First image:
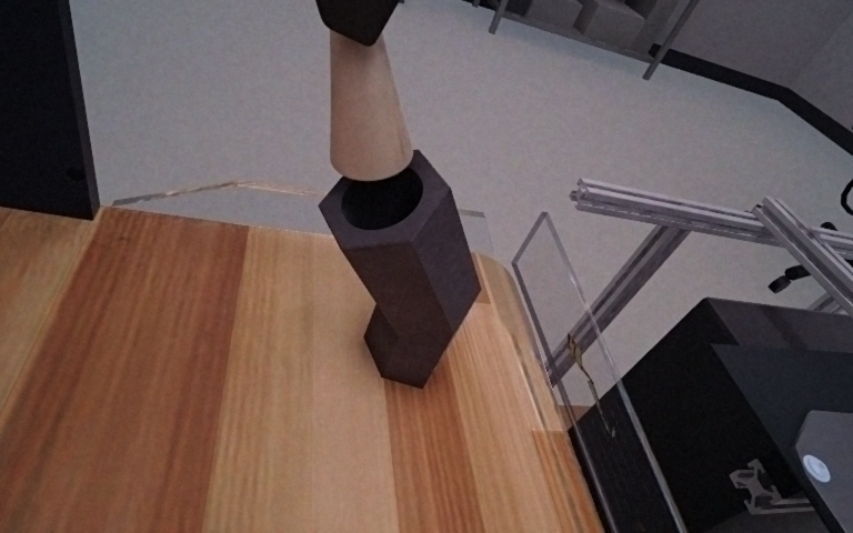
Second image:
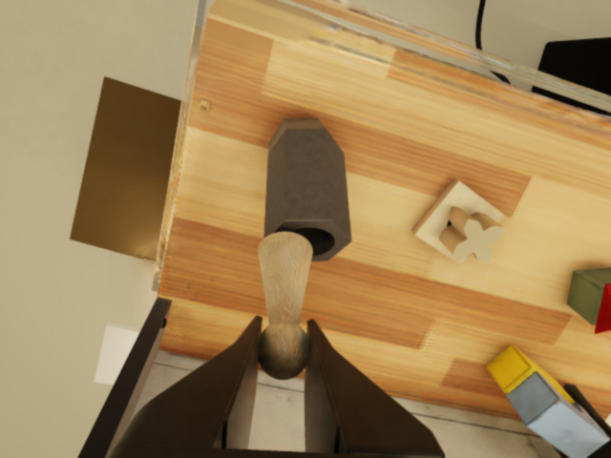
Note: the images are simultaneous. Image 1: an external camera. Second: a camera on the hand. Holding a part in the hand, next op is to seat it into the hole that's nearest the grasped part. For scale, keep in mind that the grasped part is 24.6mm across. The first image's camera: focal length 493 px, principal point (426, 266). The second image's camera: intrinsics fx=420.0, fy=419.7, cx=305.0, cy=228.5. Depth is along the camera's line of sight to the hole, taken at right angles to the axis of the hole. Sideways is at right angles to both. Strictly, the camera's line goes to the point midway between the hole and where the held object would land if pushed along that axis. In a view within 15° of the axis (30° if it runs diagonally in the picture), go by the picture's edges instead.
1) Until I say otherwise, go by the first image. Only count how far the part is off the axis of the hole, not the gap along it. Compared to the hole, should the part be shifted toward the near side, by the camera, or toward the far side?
Toward the near side, 11 mm.

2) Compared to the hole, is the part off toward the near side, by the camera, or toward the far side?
Toward the far side, 11 mm.

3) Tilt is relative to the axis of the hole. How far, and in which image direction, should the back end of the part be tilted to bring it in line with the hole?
14° to the left

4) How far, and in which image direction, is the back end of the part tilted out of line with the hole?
14° to the right

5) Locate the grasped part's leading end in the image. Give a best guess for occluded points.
(372, 155)

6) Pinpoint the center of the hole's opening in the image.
(381, 195)

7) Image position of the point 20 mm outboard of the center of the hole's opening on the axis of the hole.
(357, 145)

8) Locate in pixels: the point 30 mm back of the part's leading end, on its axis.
(359, 57)

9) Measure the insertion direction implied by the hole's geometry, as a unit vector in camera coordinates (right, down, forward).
[0.25, 0.55, 0.80]

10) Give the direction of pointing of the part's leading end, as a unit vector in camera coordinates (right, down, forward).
[0.02, 0.65, 0.76]

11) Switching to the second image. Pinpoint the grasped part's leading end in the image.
(285, 250)

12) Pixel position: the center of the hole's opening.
(307, 242)

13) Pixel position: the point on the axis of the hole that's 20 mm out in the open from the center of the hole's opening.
(308, 281)

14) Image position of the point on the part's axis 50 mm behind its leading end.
(283, 348)

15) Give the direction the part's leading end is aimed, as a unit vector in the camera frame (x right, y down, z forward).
[-0.02, -0.67, 0.74]

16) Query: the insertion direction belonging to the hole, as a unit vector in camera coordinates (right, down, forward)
[-0.01, -0.83, 0.56]

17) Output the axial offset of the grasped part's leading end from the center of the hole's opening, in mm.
6 mm

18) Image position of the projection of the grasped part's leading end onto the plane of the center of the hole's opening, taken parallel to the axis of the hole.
(285, 238)

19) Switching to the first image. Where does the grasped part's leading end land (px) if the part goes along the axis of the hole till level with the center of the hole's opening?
(379, 170)

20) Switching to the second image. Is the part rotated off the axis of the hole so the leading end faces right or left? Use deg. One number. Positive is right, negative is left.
0
